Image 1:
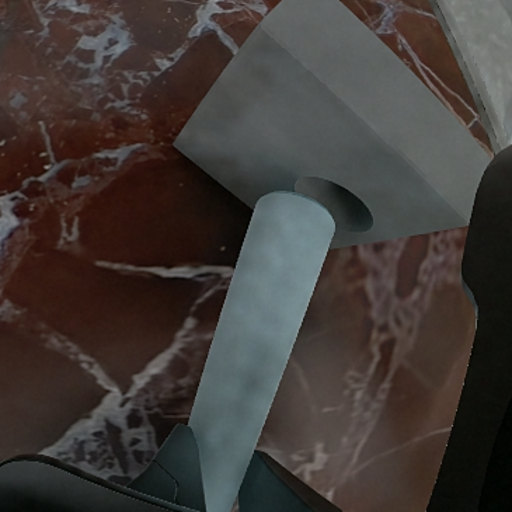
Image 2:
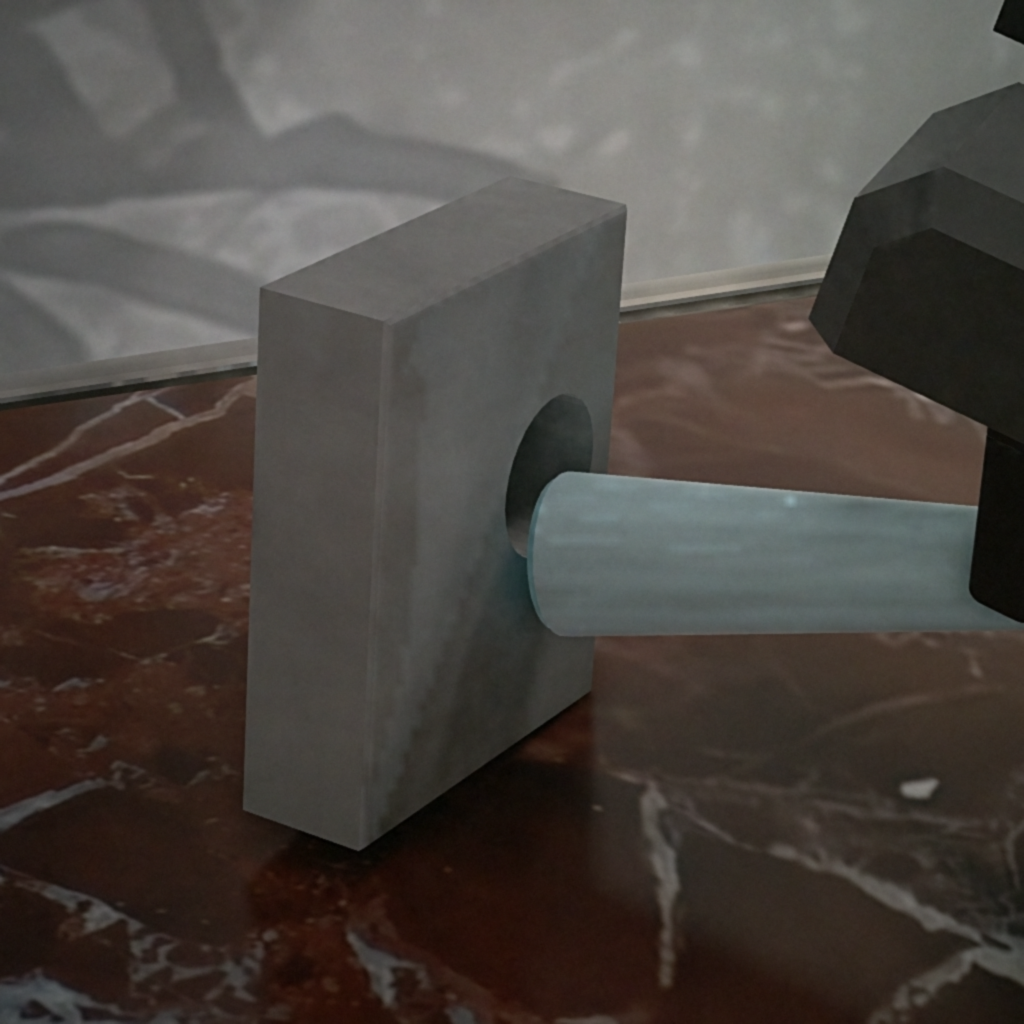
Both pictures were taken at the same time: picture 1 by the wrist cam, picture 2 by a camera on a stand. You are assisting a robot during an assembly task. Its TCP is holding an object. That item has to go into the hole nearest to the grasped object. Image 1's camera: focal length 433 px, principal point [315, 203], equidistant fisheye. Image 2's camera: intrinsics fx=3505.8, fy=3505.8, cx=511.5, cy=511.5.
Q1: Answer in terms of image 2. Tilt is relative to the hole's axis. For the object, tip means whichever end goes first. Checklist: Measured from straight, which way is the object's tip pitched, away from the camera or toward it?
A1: The tip is pitched 2° toward the camera.
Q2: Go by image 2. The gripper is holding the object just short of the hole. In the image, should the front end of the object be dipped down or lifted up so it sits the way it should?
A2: up
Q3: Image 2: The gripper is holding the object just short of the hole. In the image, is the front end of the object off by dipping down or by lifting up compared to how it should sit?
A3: down
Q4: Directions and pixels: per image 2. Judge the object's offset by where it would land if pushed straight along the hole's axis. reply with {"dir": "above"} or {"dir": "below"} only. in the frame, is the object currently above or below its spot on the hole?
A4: {"dir": "below"}
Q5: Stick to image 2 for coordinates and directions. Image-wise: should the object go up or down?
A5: Up
